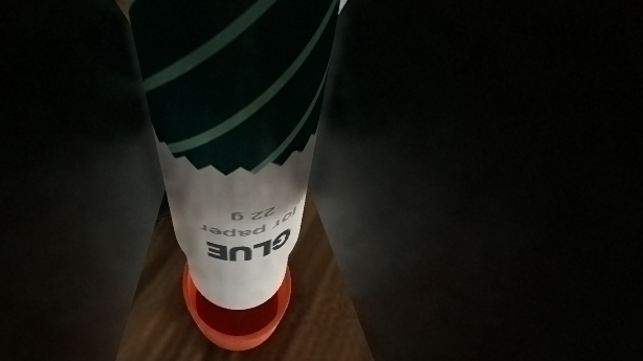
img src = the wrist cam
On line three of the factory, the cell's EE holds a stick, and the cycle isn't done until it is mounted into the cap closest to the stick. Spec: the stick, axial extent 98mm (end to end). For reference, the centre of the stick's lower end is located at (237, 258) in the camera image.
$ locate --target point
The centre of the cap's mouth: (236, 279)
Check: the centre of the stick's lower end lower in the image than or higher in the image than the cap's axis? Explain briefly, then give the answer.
Bottom at (237, 258), cap at (236, 279)
Gap along the axis ≈ 5.3 mm
Pushed straight in, it lands at (237, 263)
Its miss has a component of 15.9 px up in the image
Scale that way ≈ 4.27 px/mm
Offset = 15.9 / 4.27 = 3.7 mm
Answer: Higher

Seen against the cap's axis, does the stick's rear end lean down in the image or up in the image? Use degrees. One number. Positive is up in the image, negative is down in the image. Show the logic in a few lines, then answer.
Bottom at (237, 258)
50 mm back along its center line: (234, 114)
If it were straight, that would be at (237, 167)
The difference has a component of 55.8 px up in the image
At about 5.71 px/mm, that's 55.8 / 5.71 = 9.8 mm
Its rear end leans asin(9.8 / 50) = 11° that way, so its bottom points down in the image
Answer: 11

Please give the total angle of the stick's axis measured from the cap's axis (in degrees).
11°
